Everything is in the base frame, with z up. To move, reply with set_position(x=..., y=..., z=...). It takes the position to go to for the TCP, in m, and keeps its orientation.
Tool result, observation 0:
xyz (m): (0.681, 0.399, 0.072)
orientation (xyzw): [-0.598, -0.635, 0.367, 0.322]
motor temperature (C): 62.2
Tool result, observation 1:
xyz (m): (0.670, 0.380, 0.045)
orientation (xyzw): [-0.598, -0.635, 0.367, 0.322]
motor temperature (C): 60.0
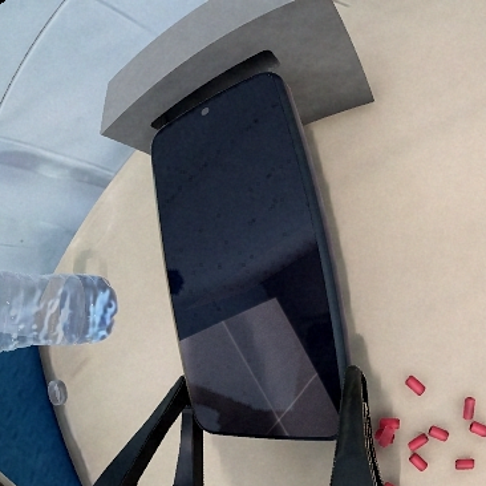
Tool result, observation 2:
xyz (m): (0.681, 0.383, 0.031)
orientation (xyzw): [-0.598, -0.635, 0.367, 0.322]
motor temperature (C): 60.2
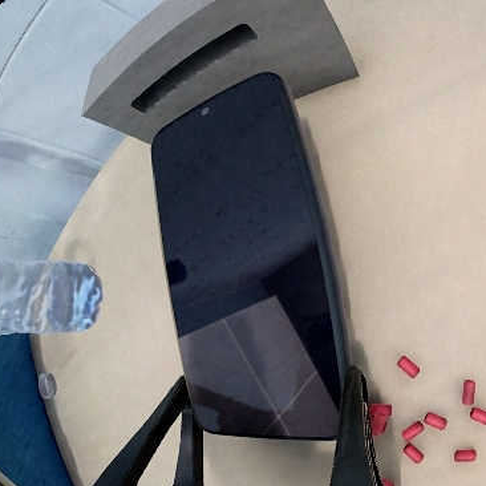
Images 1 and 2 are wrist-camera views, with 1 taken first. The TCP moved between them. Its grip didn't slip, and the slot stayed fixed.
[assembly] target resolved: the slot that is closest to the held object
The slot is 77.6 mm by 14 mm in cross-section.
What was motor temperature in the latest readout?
60.2 C
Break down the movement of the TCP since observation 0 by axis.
(0.000, -0.016, -0.041)
